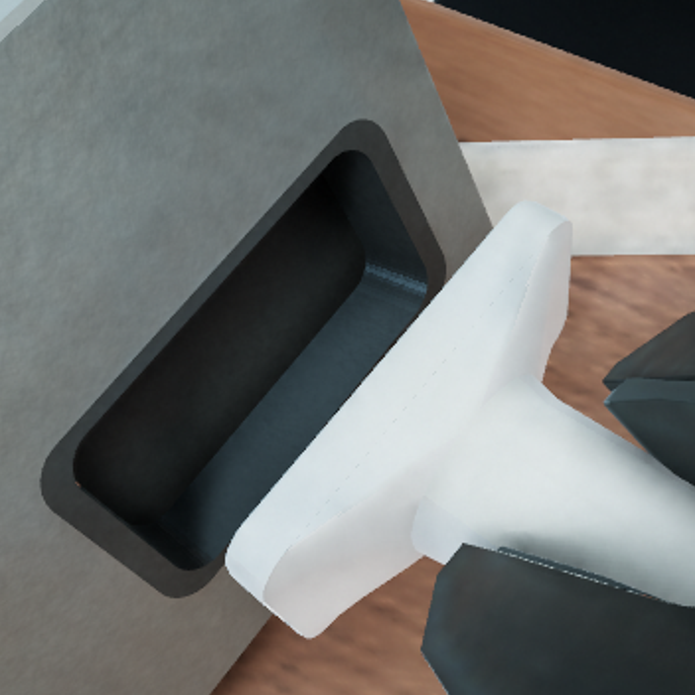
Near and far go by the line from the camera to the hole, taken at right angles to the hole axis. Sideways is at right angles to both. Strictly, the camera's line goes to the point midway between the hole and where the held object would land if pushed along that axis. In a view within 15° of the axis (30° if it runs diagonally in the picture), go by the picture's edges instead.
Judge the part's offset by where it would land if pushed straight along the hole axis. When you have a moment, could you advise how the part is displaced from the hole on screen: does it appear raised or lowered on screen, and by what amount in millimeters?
Raised, 1.9 mm

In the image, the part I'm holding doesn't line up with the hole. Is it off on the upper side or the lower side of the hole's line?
upper

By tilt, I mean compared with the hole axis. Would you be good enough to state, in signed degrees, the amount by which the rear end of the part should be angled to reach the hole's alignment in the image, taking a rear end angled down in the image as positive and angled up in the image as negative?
-7°

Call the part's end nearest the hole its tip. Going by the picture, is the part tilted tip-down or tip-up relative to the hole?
tip-up

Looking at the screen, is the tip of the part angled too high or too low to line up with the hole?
Too high

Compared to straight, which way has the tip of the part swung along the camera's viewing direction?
Toward the camera

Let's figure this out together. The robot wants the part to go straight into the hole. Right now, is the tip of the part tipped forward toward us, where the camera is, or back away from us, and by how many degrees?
Forward toward us, 16 degrees.

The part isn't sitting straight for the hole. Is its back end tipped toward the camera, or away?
Away
